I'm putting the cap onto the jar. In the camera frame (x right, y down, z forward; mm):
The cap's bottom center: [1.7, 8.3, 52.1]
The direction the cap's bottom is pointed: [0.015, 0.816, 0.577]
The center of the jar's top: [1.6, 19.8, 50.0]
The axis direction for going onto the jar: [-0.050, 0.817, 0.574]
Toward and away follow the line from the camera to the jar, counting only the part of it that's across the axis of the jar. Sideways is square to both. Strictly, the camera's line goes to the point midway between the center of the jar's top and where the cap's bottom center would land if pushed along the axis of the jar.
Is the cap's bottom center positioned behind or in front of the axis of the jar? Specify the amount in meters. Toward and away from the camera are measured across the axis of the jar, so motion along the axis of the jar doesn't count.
behind, 0.0082 m
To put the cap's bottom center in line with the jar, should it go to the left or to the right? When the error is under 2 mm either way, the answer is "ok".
ok
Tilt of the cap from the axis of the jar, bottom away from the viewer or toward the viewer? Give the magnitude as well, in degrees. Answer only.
away, 1°
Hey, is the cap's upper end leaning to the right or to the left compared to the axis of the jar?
left
